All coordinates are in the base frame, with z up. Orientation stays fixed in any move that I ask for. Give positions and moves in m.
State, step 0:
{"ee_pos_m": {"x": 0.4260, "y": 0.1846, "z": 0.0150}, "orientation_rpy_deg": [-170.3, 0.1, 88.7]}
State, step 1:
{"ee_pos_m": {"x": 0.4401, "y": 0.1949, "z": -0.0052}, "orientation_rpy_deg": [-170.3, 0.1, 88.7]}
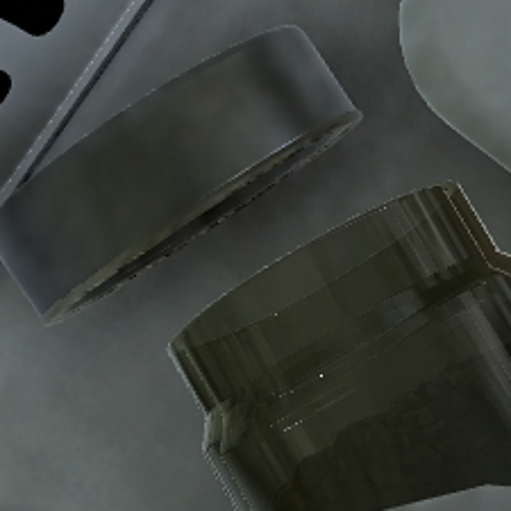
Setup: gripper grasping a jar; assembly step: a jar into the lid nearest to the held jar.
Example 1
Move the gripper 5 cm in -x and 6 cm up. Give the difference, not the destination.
{"x": -0.0500, "y": 0.0000, "z": 0.0600}
